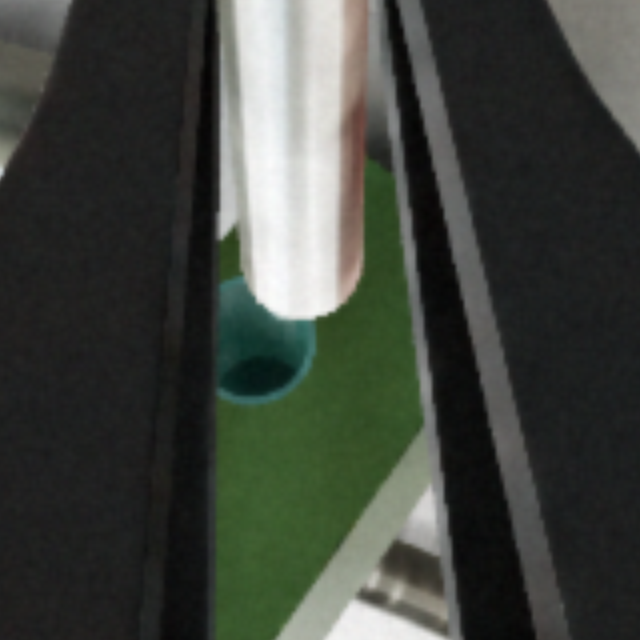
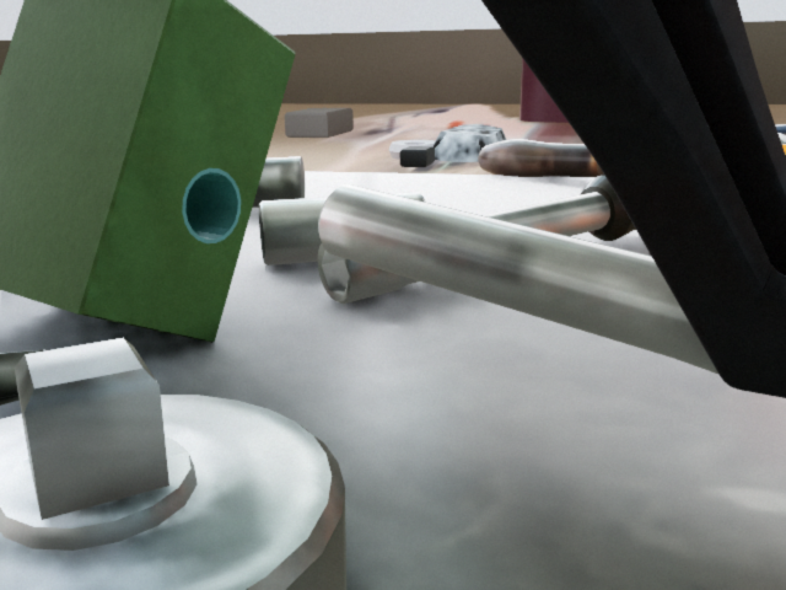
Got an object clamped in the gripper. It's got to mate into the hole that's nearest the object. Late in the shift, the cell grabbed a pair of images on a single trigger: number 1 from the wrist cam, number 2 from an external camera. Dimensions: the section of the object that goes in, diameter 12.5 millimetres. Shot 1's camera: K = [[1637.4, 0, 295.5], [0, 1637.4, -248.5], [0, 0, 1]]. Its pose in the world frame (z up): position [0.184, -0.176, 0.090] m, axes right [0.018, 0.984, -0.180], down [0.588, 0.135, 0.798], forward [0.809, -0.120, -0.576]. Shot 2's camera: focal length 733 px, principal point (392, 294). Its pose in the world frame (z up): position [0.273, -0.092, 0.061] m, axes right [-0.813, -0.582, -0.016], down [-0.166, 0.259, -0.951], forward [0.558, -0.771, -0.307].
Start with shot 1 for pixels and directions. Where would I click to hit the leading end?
(302, 266)

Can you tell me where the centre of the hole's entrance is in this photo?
(252, 338)

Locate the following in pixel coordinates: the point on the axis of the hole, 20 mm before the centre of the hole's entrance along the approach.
(245, 287)

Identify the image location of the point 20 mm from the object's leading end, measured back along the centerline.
(299, 174)

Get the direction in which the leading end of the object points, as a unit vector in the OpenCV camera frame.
[0.02, 0.67, 0.74]

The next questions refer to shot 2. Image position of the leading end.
(335, 218)

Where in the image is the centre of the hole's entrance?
(212, 206)

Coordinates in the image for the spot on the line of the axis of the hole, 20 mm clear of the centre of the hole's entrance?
(280, 216)

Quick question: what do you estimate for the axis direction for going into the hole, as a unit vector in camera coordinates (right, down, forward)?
[-0.81, -0.17, 0.56]

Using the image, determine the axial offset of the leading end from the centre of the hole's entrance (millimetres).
41.1

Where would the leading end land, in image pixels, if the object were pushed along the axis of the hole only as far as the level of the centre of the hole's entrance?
(182, 196)

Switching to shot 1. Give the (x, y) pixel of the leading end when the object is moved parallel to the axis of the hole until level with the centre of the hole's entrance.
(307, 375)

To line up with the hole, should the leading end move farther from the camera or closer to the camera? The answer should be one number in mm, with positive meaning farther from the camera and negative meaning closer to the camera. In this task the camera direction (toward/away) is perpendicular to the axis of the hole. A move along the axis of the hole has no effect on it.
+5.2

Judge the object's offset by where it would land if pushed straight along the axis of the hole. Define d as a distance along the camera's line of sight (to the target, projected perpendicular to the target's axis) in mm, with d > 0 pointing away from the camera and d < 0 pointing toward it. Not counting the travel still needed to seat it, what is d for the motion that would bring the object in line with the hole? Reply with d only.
5.2

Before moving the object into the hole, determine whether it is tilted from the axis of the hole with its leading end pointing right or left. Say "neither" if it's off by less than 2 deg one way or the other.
neither

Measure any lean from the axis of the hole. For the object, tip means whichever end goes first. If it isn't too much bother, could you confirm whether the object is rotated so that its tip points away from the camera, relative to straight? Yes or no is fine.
No

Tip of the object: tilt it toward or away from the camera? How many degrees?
Away, 6°

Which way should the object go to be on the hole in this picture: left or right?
left

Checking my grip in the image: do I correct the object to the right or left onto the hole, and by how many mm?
Left, 6.5 mm
